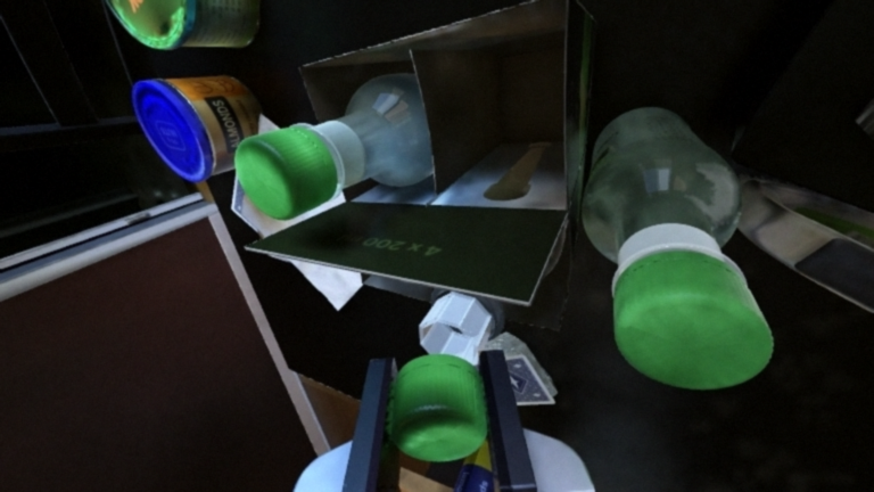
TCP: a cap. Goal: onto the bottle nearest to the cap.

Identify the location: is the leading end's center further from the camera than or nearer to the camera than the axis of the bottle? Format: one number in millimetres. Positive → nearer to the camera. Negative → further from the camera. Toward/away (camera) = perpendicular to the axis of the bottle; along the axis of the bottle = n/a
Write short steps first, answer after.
Leading end at (438, 382), bottle at (447, 344)
Gap along the axis ≈ 5.8 mm
Pushed straight on, it lands at (446, 367)
Its miss has a component of 20.1 px further from the camera
Scale that way ≈ 1.96 px/mm
Offset = 20.1 / 1.96 = 10.3 mm
Answer: -10.3
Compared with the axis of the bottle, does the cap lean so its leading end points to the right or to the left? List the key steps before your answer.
Leading end at (438, 382)
10 mm back along its center line: (439, 413)
If it were straight, that would be at (423, 410)
The difference has a component of 15.3 px to the right
At about 3.68 px/mm, that's 15.3 / 3.68 = 4.2 mm
Its rear end leans asin(4.2 / 10) = 25° that way, so its leading end points to the left
Answer: left
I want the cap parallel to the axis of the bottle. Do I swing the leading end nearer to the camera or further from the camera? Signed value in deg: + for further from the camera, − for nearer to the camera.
-9
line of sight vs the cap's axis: 54°
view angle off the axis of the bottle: 52°
